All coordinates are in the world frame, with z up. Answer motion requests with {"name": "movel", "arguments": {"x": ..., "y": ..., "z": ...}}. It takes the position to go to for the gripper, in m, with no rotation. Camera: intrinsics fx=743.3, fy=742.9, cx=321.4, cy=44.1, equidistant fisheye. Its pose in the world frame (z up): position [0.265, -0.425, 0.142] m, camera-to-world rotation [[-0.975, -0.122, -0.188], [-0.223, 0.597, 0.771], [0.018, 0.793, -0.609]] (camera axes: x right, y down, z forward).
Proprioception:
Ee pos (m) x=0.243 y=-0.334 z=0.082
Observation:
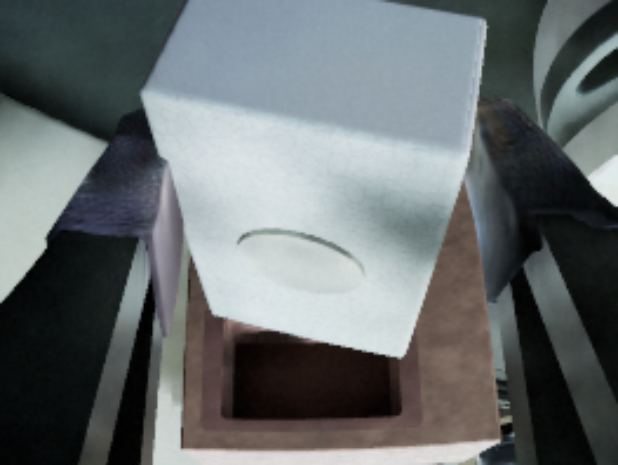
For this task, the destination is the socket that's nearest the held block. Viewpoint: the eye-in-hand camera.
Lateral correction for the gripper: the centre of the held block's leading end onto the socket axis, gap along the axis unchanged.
{"name": "movel", "arguments": {"x": 0.245, "y": -0.334, "z": 0.091}}
